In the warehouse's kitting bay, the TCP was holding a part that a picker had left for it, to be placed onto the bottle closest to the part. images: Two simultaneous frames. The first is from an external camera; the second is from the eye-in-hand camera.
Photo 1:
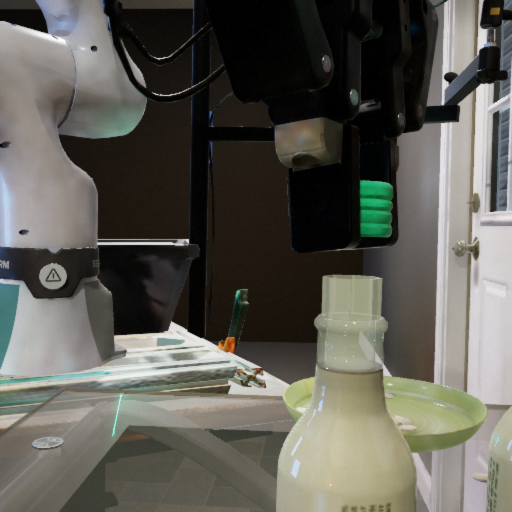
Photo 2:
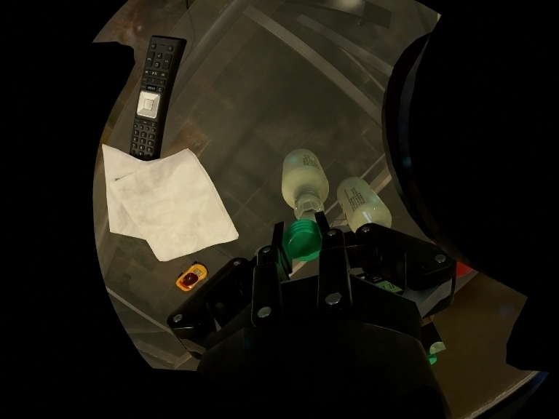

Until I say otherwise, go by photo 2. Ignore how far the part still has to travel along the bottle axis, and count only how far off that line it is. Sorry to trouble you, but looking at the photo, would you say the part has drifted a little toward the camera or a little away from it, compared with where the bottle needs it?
away

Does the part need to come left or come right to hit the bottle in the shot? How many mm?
Right, 6.5 mm

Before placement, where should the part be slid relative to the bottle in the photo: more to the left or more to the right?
It should be slid more to the right.

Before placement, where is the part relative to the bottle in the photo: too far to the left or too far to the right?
It's too far to the left.
